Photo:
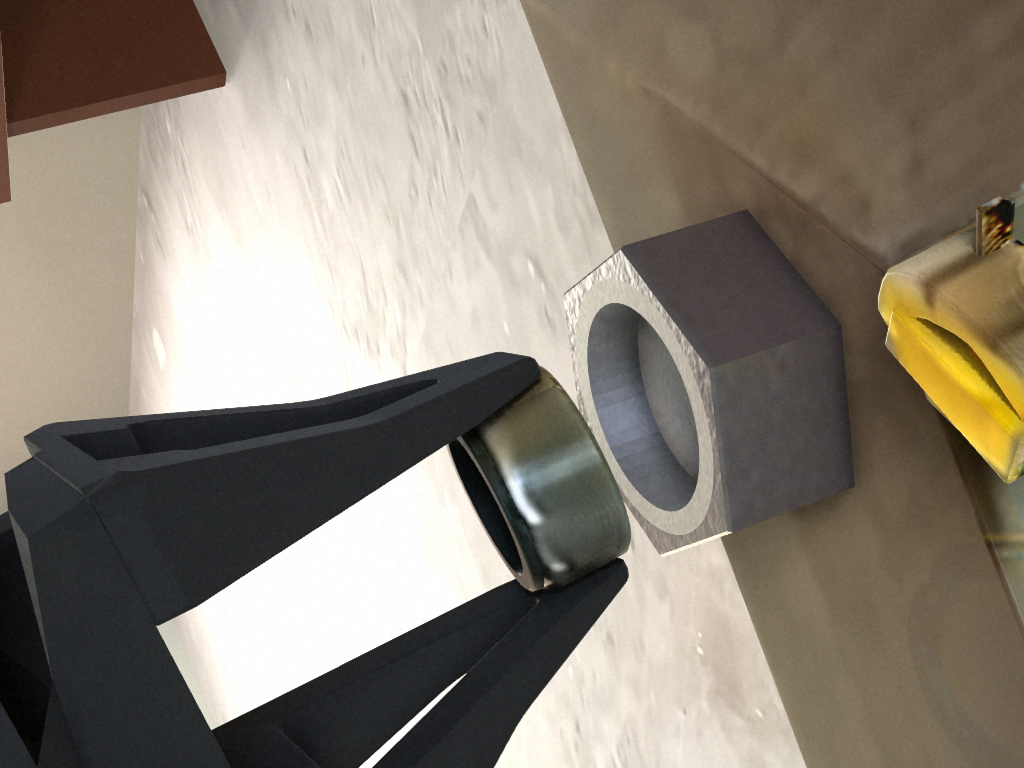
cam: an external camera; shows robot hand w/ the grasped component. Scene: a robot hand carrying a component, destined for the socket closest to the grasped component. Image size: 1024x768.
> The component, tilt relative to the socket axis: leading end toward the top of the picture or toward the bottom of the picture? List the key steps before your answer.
Leading end at [580, 455]
10 mm back along its center line: [527, 482]
If it were straight, that would be at [526, 473]
The difference has a component of 9.0 px toward the bottom of the picture
At about 6.12 px/mm, that's 9.0 / 6.12 = 1.5 mm
Its rear end leans asin(1.5 / 10) = 9° that way, so its leading end points toward the top of the picture
=> Up

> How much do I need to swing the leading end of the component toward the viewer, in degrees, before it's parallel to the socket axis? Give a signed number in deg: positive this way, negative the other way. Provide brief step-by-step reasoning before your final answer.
If it were straight, the component would be seen about 67° from end-on
It's seen about 79° from end-on
Its rear end leans 79 - 67 = 12° away from the viewer, so its leading end points toward the viewer
=> -12

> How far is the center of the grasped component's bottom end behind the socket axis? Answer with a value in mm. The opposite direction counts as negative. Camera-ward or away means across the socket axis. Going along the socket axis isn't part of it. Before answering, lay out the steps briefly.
Leading end at [580, 455], socket at [640, 407]
Gap along the axis ≈ 17.8 mm
Pushed straight in, it lands at [672, 423]
Its miss has a component of 24.7 px toward the viewer
Scale that way ≈ 2.51 px/mm
Offset = 24.7 / 2.51 = 9.8 mm
=> -9.8

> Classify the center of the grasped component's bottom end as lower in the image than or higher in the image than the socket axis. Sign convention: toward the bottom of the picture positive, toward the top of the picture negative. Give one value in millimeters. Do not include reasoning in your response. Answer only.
+4.3
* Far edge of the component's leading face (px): [559, 458]
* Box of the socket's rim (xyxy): [587, 303, 699, 511]
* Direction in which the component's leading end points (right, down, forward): [0.88, -0.44, 0.18]
